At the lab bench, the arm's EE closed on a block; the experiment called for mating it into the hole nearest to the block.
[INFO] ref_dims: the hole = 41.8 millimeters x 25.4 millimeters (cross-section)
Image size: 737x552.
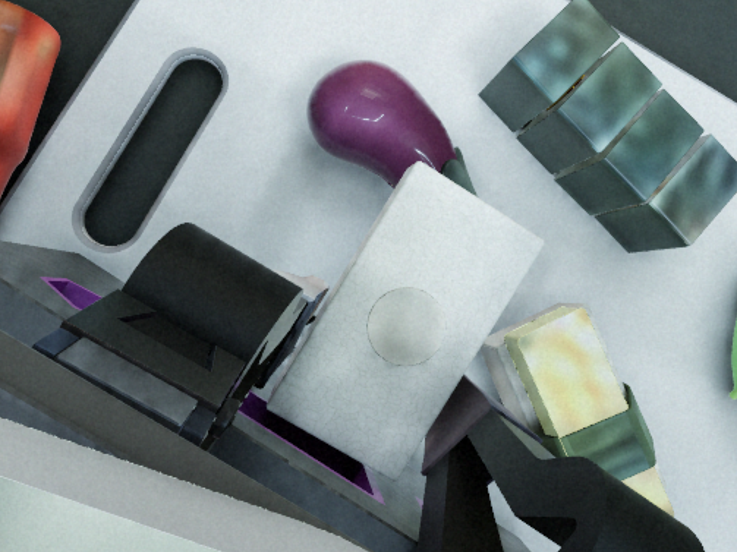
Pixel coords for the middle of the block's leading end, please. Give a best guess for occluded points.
(332,429)
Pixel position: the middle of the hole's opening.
(303,437)
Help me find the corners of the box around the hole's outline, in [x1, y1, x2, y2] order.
[230, 386, 374, 496]
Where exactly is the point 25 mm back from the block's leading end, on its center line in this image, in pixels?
(381,350)
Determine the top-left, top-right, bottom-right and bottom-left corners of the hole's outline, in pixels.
(242,386), (363,464), (374,496), (230,405)
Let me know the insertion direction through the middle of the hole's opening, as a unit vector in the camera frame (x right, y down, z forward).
[-0.55, 0.82, -0.16]
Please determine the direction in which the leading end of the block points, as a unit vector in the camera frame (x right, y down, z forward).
[-0.53, 0.85, 0.01]
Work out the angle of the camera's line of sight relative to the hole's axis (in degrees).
78
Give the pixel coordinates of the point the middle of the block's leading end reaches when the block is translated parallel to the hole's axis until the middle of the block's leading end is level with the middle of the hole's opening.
(320,448)
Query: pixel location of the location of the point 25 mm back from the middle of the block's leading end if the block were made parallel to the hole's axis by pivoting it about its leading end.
(383,350)
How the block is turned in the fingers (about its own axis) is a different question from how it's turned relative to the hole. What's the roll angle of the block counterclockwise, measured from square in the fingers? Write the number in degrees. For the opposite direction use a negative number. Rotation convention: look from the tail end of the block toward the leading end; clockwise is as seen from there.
0
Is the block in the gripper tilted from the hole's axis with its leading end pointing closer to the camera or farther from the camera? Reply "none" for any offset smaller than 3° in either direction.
farther
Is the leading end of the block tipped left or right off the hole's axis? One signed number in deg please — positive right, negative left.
1
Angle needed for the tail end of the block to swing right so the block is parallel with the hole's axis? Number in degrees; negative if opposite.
1
